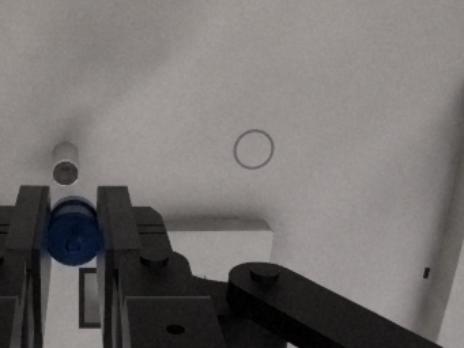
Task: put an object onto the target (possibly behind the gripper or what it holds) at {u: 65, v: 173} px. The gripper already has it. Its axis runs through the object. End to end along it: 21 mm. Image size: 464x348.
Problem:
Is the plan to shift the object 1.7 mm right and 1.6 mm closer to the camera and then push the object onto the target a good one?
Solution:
No. That move goes the wrong way. Swing the object's back end 9 deg farther from the camera, pivoting on its leading end. Move the object 1.7 mm left and 1.6 mm closer to the camera. Then slide it straight on.

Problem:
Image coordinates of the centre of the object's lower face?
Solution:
(73, 220)

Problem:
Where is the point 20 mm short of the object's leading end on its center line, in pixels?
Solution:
(73, 245)

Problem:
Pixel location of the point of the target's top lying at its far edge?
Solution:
(66, 187)

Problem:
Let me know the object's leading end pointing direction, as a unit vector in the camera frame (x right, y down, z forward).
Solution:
[-0.04, -0.24, 0.97]

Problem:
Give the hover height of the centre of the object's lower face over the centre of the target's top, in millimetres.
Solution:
27.9 mm

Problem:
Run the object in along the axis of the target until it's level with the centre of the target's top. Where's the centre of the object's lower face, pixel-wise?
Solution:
(72, 178)
